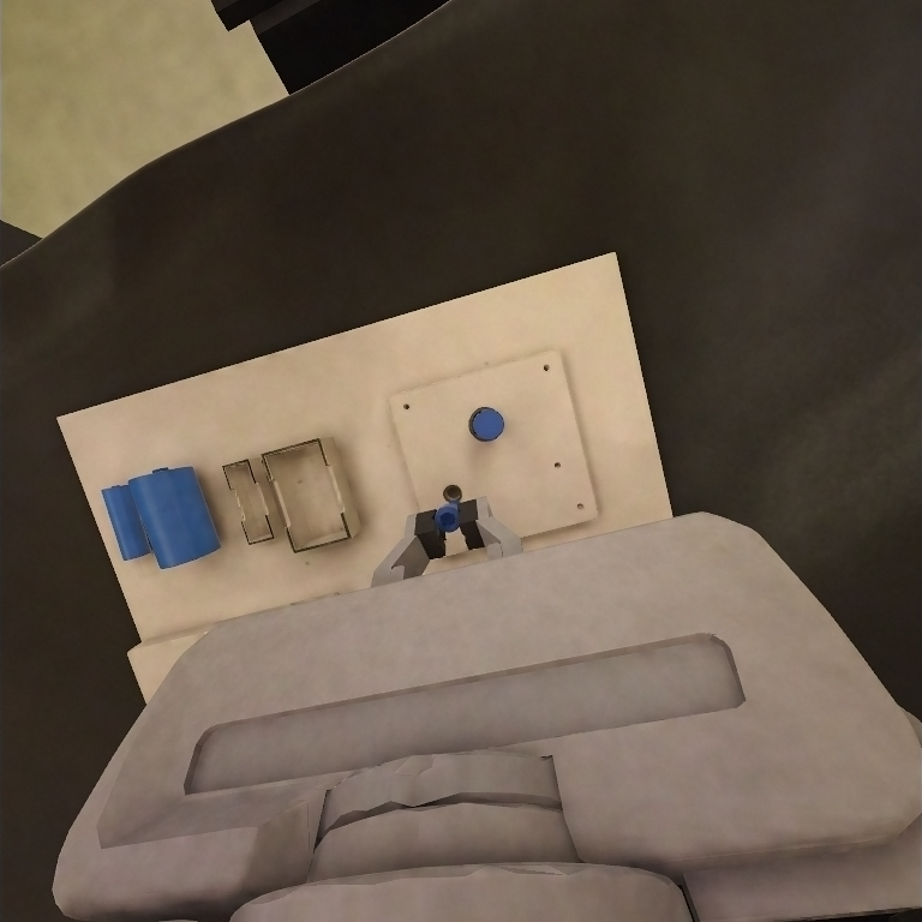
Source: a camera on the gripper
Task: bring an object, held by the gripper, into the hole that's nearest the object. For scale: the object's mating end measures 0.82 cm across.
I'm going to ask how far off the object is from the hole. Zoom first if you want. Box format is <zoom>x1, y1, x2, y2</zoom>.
<zoom>390, 440, 520, 570</zoom>
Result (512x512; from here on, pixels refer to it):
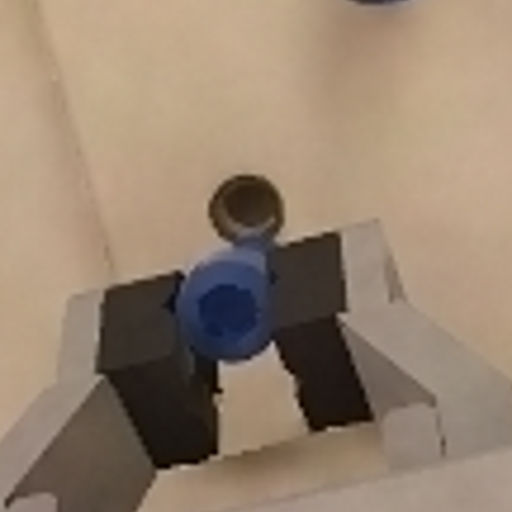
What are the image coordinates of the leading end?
(256, 262)
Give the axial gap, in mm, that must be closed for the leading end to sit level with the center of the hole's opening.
Hard to tell from nearly end-on: probably 17 to 41 mm. A look from the side would help.
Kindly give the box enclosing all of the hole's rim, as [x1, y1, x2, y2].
[219, 184, 274, 238]
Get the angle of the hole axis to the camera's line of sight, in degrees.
12°
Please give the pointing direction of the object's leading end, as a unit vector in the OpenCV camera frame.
[0.11, -0.08, 0.99]
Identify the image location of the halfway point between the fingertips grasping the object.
(241, 287)
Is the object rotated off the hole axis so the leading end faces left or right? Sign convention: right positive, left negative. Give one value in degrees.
4
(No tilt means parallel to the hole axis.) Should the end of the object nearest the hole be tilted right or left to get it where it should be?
left
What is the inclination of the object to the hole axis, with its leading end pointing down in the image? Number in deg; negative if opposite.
1
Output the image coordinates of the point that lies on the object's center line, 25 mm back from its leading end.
(230, 305)
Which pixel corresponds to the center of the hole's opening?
(247, 211)
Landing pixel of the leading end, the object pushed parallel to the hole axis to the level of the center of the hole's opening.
(266, 216)
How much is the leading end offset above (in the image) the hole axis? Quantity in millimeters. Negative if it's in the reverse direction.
-0.8
